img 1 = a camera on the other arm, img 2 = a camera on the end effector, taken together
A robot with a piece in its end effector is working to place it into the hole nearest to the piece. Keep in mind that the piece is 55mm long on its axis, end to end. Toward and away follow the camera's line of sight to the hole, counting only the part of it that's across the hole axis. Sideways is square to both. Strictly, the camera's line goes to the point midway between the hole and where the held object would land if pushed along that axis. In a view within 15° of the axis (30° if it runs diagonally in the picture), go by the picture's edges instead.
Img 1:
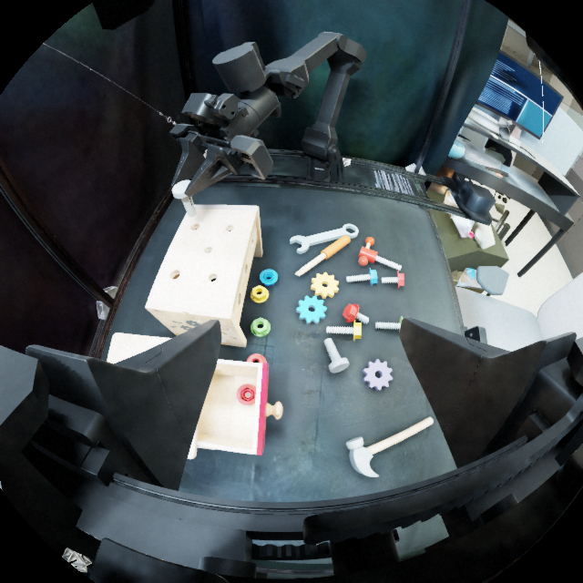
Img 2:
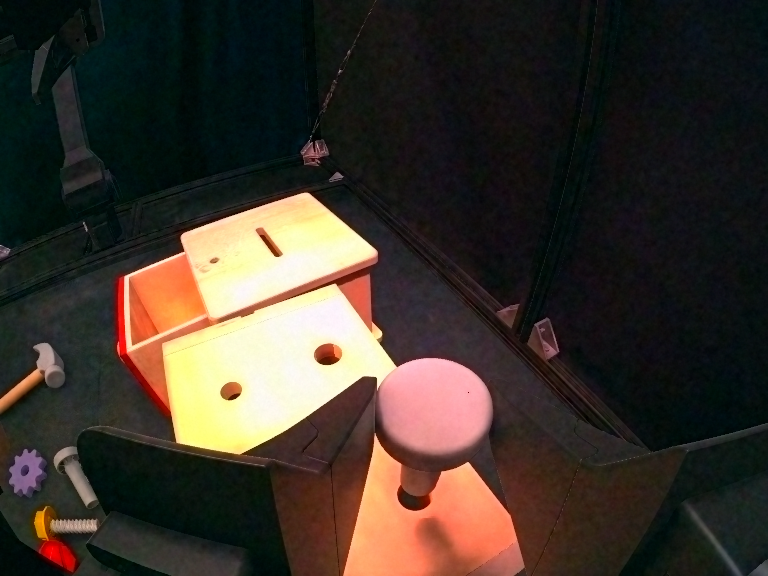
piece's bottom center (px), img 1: (192, 214)
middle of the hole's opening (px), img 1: (195, 226)
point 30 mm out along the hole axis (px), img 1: (190, 213)
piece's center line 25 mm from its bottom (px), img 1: (187, 202)
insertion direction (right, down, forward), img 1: [-0.03, 0.50, 0.86]
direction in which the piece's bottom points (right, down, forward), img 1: [-0.01, 0.50, 0.87]
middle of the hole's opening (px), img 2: (415, 494)
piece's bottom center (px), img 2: (418, 480)
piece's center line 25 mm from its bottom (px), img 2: (424, 451)
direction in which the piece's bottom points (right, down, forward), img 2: [-0.01, 0.78, 0.63]
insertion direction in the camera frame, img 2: [0.00, 0.77, 0.64]
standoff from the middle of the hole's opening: 26 mm
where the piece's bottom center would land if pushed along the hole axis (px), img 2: (414, 500)
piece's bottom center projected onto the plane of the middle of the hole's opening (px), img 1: (196, 225)
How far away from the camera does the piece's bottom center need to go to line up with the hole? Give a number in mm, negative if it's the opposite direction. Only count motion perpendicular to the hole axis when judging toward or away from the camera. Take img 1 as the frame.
-1
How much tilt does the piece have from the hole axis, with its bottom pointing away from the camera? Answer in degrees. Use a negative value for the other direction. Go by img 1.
0
